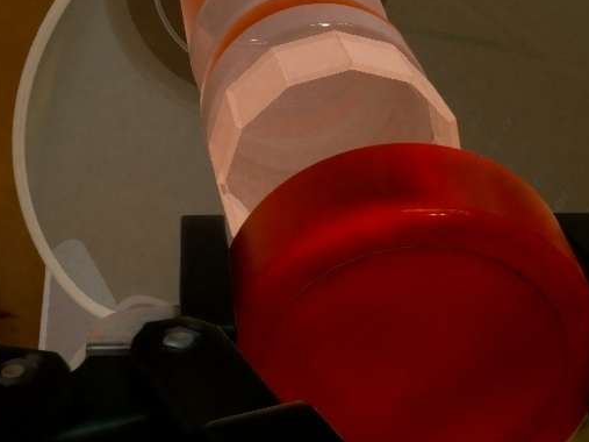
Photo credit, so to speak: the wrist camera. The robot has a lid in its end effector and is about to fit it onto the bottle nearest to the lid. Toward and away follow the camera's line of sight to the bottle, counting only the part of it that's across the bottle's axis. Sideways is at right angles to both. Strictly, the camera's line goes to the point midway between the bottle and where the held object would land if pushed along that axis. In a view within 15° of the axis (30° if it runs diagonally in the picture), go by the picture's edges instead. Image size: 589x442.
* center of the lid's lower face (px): (393,295)
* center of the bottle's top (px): (342,178)
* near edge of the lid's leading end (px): (333,152)
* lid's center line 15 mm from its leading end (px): (409,357)
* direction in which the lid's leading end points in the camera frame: [0.00, -0.44, 0.90]
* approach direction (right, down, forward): [-0.11, -0.45, 0.89]
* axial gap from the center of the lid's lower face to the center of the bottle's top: 41 mm
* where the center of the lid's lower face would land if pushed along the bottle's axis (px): (339,168)
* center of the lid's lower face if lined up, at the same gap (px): (397,307)

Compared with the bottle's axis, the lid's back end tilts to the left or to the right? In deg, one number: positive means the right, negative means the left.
-5

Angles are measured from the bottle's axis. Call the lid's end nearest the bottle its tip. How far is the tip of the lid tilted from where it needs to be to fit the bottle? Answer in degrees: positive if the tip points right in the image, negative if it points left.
+5°

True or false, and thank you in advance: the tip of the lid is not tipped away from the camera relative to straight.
False

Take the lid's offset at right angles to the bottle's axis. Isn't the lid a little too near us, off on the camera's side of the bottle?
Yes

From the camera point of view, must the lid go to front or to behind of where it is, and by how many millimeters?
To behind, 2 mm
